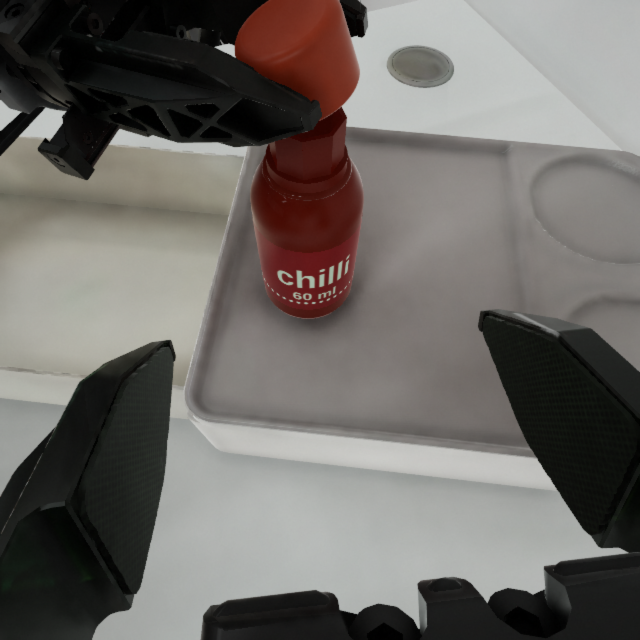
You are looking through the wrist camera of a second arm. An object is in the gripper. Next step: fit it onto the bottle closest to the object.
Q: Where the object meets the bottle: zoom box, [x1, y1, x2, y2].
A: [200, 20, 380, 200]
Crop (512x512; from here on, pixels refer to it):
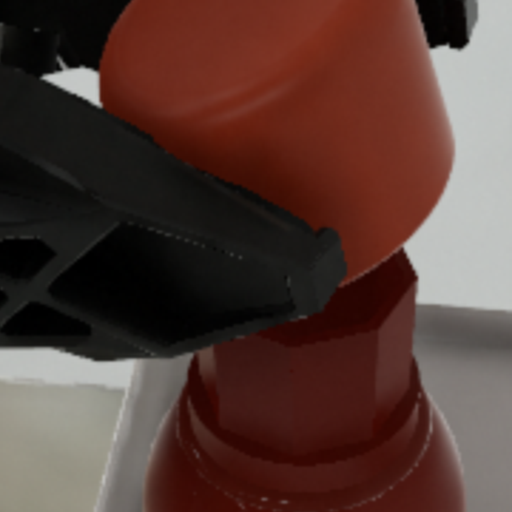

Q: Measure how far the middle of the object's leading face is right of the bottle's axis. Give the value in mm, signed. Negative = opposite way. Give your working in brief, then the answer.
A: Bottom at [315, 195], bottle at [304, 269]
Gap along the axis ≈ 7.7 mm
Pushed straight on, it lands at [315, 261]
Its miss has a component of 10.6 px right
Scale that way ≈ 9.15 px/mm
Offset = 10.6 / 9.15 = 1.2 mm
Answer: 1.2

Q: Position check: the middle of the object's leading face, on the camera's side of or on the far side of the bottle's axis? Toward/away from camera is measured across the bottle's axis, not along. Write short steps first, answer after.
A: Bottom at [315, 195], bottle at [304, 269]
Gap along the axis ≈ 7.7 mm
Pushed straight on, it lands at [315, 261]
Its miss has a component of 8.2 px away from the camera
Scale that way ≈ 6.07 px/mm
Offset = 8.2 / 6.07 = 1.4 mm
Answer: far side

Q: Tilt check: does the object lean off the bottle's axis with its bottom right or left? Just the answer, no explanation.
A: right

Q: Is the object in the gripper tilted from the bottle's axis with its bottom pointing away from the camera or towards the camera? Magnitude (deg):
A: away, 2°

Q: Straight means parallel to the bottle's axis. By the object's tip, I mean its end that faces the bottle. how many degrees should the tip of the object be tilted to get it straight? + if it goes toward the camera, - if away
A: +2°
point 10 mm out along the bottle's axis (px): [303, 182]
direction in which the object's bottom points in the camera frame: [0.34, 0.41, 0.85]
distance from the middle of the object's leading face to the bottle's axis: 1.8 mm
